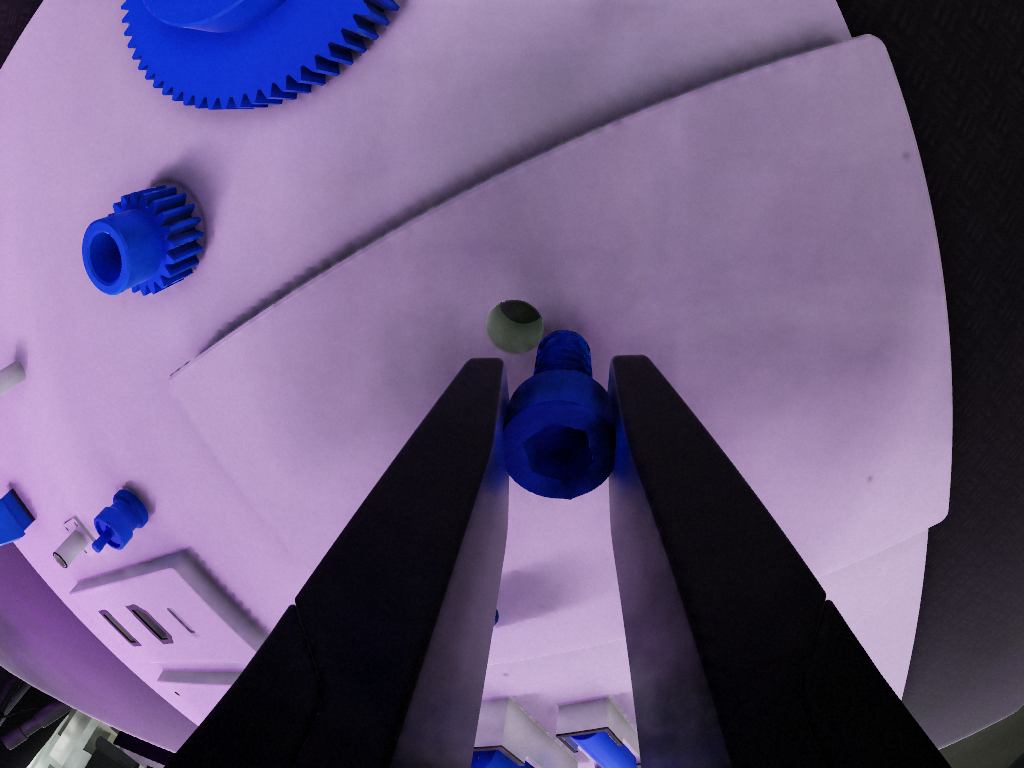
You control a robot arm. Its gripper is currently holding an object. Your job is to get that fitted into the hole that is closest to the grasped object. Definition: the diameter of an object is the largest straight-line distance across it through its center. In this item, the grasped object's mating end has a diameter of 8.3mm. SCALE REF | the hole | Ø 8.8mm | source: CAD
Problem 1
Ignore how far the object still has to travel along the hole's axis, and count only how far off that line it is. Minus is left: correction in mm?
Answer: -8.3 mm
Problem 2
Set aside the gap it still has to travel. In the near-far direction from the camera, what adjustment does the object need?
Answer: Move it nearer the camera.
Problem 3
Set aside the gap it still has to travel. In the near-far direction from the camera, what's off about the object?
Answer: It's too far from the camera.
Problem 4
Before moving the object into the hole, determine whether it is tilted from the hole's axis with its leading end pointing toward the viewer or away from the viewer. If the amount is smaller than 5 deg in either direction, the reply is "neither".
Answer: neither
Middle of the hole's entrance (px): (514, 327)
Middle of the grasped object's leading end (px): (563, 353)
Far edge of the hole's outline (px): (510, 352)
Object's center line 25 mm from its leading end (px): (556, 440)
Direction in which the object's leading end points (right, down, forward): [0.12, -0.44, 0.89]
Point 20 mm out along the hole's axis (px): (497, 383)
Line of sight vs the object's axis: 22.7 deg
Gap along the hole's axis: 3.0 mm
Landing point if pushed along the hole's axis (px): (564, 346)
